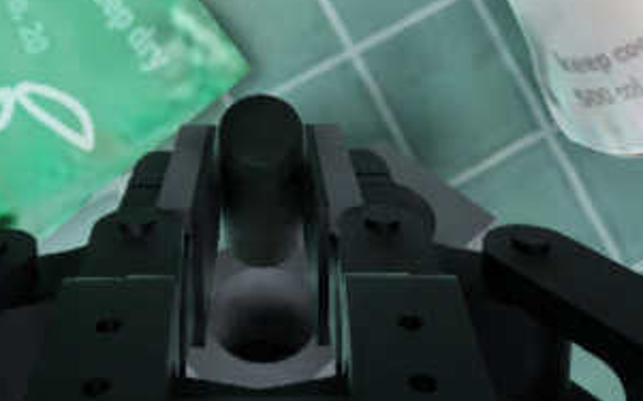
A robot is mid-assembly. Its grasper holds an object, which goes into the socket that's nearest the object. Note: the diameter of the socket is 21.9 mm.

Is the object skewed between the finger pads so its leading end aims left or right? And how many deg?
0 degrees
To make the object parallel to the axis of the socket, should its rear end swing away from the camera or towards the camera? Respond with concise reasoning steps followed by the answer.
If it were straight, the object would be seen about 41° from end-on
It's seen about 22° from end-on
Its rear end leans 41 - 22 = 19° towards the camera, so its leading end points away from the camera
Final answer: away
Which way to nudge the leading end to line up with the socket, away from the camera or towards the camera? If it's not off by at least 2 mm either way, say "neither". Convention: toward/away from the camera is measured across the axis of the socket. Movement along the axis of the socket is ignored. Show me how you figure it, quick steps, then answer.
Leading end at (262, 227), socket at (263, 312)
Gap along the axis ≈ 13.2 mm
Pushed straight in, it lands at (262, 270)
Its miss has a component of 42.2 px away from the camera
Scale that way ≈ 4.16 px/mm
Offset = 42.2 / 4.16 = 10.1 mm
Final answer: towards
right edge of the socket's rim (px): (318, 311)
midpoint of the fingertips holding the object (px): (260, 189)
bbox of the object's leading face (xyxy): [222, 190, 302, 268]
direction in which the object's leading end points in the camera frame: [0.00, 0.61, 0.79]
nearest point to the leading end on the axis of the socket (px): (263, 269)
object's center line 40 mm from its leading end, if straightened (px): (260, 73)
